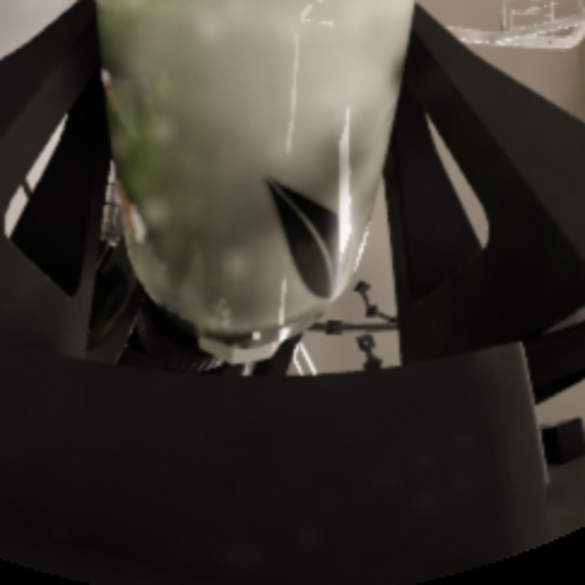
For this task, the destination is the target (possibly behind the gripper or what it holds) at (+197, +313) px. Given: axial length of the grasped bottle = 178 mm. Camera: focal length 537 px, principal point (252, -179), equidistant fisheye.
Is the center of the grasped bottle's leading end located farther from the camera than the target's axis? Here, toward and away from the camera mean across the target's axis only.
no
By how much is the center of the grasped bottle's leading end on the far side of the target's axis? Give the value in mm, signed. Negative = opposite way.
-1.8
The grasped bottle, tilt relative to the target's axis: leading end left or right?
right
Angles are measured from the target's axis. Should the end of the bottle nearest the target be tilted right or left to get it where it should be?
left
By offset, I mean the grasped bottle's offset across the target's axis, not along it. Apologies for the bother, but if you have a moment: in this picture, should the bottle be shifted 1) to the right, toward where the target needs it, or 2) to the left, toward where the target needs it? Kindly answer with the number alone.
2
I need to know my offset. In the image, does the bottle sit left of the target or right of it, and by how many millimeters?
Right of it, 13.1 mm
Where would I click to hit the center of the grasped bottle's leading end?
(240, 327)
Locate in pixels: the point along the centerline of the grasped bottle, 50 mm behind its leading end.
(244, 230)
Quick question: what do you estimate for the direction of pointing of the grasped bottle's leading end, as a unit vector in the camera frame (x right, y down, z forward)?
[-0.03, 0.99, 0.13]
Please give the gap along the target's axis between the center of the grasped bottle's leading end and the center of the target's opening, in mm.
5.6 mm
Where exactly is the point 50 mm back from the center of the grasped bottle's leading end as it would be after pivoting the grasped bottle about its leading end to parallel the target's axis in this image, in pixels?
(293, 235)
